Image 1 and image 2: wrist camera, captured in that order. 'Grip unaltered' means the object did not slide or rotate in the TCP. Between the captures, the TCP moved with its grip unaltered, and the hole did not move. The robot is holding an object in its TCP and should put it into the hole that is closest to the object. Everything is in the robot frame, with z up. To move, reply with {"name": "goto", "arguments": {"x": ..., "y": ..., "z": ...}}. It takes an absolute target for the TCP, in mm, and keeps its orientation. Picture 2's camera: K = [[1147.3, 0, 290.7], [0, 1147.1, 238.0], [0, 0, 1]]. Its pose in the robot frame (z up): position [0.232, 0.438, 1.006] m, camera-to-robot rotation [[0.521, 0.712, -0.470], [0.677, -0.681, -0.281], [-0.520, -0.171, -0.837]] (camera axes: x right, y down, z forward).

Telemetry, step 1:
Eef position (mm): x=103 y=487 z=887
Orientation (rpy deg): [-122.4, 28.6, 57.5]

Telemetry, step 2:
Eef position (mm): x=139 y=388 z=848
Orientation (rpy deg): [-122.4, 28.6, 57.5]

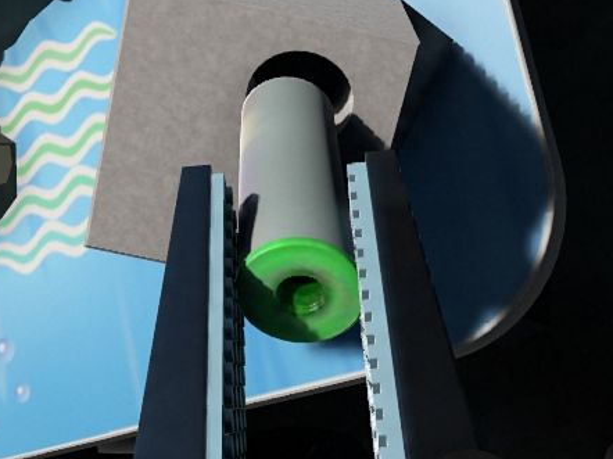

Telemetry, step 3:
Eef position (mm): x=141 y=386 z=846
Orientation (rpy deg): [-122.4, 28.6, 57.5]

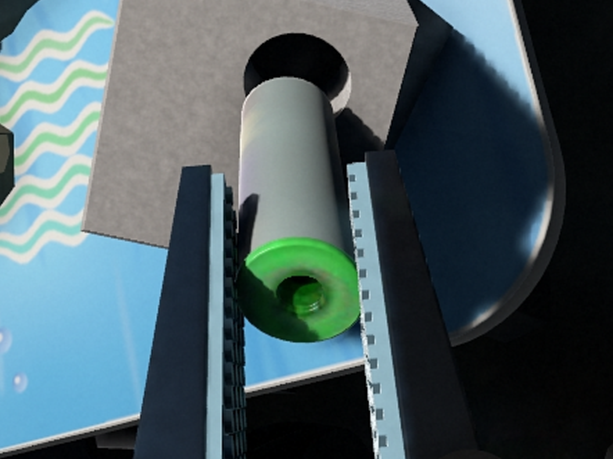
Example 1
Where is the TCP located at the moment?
x=141 y=386 z=846

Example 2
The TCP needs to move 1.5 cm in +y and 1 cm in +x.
{"name": "goto", "arguments": {"x": 151, "y": 401, "z": 846}}
